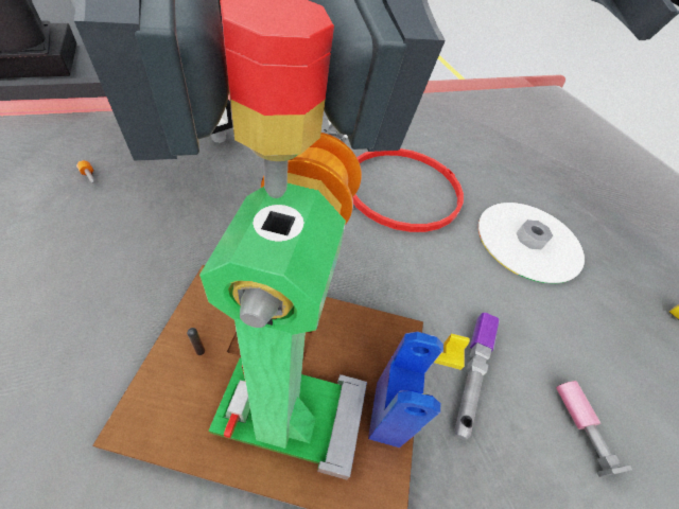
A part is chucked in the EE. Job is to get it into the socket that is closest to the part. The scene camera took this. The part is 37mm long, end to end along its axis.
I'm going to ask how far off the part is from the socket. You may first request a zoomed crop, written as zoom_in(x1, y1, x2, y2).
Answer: zoom_in(150, 70, 410, 330)
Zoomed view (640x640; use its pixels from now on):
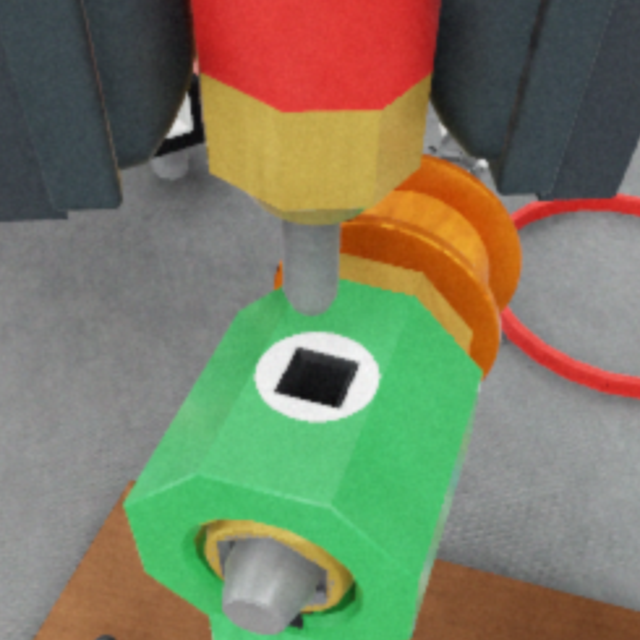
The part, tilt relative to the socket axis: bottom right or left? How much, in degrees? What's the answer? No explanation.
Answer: 1° left
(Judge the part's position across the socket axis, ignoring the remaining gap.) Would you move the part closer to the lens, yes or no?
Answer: No
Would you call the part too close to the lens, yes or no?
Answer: Yes
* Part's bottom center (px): (310, 304)
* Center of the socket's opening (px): (317, 375)
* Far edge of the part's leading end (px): (310, 287)
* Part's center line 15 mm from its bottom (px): (311, 167)
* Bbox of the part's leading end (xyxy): [285, 287, 335, 322]
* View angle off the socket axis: 44°
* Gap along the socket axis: 12 mm
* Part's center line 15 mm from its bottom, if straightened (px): (307, 163)
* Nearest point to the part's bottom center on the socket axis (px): (316, 285)
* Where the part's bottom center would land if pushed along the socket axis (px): (312, 394)
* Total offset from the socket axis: 3 mm
